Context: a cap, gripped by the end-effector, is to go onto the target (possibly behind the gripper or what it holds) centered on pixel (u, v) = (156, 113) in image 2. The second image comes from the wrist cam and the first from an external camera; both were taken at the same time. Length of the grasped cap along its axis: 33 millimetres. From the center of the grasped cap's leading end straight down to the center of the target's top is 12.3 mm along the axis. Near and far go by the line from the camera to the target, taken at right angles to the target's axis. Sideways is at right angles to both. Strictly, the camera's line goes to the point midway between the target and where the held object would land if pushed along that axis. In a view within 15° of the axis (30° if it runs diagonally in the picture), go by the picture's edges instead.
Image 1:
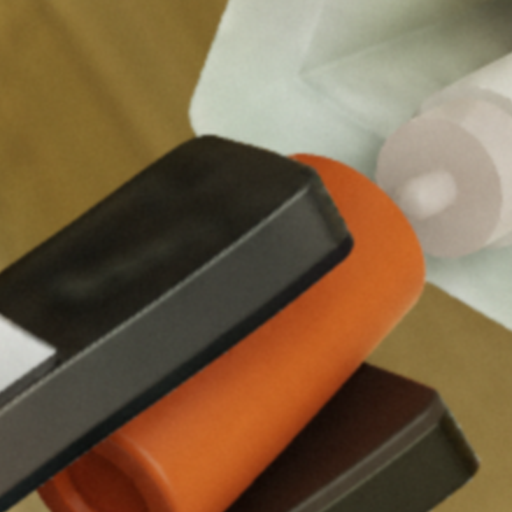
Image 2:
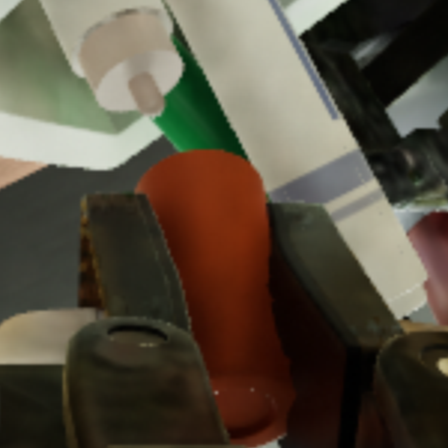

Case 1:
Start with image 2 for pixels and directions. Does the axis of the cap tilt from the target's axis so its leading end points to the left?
No
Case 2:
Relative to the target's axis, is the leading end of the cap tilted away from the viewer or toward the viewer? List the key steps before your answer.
If it were straight, the cap would be seen about 70° from end-on
It's seen about 45° from end-on
Its rear end leans 70 - 45 = 25° toward the viewer, so its leading end points away from the viewer
Final answer: Away
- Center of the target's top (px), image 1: x=408, y=203
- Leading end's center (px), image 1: x=341, y=234
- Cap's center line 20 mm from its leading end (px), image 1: x=198, y=388
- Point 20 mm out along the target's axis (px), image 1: x=301, y=252
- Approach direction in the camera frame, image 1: [0.42, -0.19, 0.89]
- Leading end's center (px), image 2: x=198, y=194
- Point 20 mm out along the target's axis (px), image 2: x=226, y=249
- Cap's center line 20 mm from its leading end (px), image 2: x=219, y=320
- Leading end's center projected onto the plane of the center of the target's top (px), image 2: x=156, y=112
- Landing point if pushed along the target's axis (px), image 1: x=406, y=204
